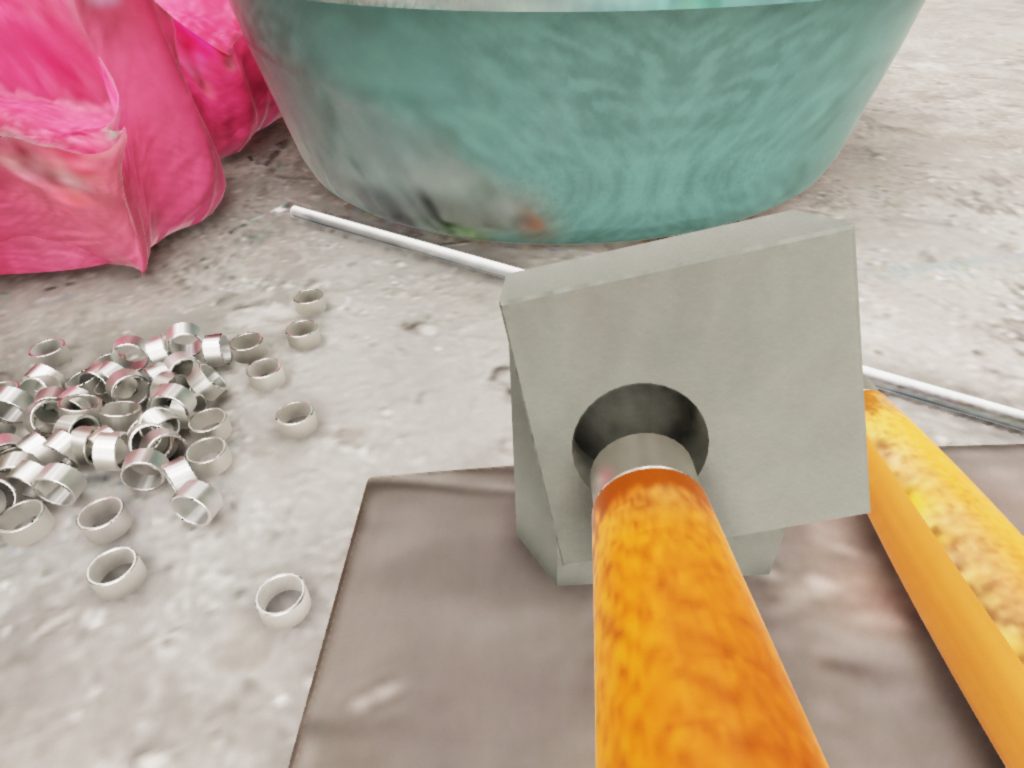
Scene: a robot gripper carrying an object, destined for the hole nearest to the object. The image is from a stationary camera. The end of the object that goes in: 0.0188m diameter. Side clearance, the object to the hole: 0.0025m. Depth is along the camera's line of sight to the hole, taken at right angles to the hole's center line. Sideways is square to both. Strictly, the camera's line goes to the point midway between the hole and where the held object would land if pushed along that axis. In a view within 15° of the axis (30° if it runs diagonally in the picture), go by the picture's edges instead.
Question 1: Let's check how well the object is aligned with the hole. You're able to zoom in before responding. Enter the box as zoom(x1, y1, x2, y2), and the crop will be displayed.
zoom(400, 208, 960, 768)
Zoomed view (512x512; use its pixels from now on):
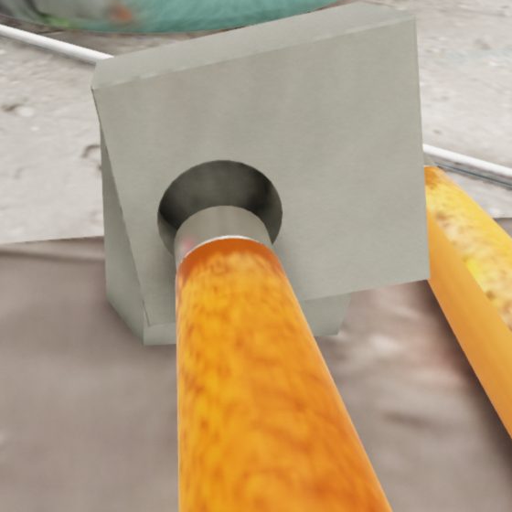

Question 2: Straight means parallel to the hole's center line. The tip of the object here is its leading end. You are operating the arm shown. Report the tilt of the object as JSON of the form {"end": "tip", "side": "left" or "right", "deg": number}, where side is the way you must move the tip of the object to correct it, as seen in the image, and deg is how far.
{"end": "tip", "side": "left", "deg": 3.6}

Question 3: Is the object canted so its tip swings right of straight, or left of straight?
Right

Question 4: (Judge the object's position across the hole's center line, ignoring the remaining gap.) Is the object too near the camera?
No

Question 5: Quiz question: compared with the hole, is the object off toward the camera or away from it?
Away from it

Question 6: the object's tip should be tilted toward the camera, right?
no

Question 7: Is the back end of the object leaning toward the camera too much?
No

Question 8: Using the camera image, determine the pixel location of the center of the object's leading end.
(219, 238)

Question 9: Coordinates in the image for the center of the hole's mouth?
(219, 218)

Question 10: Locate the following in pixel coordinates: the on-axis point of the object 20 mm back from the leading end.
(236, 317)

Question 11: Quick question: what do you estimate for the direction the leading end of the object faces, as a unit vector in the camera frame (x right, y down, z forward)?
[0.03, -0.52, 0.85]

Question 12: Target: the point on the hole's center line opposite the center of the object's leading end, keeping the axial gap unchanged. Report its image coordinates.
(221, 225)

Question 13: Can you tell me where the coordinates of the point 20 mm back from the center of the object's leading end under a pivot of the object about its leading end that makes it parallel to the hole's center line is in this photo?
(238, 296)

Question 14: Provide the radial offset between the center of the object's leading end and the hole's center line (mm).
2.6 mm
